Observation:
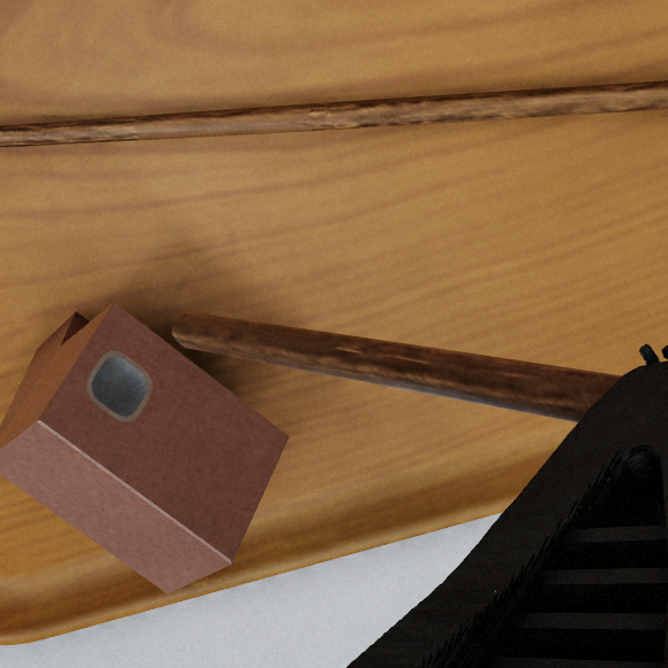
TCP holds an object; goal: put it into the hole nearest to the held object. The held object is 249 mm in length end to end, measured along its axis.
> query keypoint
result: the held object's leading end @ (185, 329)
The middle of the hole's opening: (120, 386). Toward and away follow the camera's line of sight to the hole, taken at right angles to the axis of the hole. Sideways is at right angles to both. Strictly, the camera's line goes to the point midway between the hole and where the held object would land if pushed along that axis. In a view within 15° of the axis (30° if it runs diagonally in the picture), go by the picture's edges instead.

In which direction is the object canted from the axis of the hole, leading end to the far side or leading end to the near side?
far side
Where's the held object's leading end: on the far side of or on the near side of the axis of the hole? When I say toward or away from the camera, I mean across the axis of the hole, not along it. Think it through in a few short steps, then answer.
Leading end at (185, 329), hole at (120, 386)
Gap along the axis ≈ 31.4 mm
Pushed straight in, it lands at (110, 384)
Its miss has a component of 6.9 px to the near side
Scale that way ≈ 4.23 px/mm
Offset = 6.9 / 4.23 = 1.6 mm
Final answer: near side
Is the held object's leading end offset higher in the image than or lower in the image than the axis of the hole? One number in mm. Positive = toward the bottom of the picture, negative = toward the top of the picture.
-1.4
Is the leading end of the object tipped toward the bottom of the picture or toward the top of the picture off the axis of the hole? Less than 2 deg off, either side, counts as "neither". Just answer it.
up
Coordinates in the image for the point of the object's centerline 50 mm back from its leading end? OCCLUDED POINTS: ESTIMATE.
(335, 354)
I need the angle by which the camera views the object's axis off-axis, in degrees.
28 deg
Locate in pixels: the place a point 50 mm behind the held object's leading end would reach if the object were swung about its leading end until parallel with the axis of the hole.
(336, 218)
